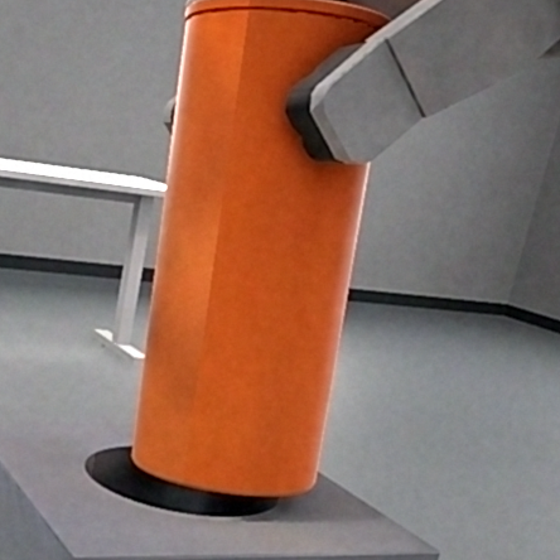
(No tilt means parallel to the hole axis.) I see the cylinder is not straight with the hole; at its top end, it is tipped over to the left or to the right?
It is tipped to the left.
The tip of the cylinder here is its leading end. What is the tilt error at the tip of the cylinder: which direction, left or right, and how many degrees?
Right, 3°
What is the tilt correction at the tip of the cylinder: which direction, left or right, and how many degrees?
Left, 3°
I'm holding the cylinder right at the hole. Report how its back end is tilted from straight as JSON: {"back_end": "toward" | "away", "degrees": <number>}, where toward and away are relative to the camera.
{"back_end": "away", "degrees": 4}
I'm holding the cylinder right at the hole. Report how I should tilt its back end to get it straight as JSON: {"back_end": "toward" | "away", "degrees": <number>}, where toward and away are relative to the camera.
{"back_end": "toward", "degrees": 4}
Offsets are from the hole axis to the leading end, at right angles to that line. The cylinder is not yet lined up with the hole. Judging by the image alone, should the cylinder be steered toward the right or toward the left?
Toward the left
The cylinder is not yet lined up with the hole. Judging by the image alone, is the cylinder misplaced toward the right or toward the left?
Toward the right
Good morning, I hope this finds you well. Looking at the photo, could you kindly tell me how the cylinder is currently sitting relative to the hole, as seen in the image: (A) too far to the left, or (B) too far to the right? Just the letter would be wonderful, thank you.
B
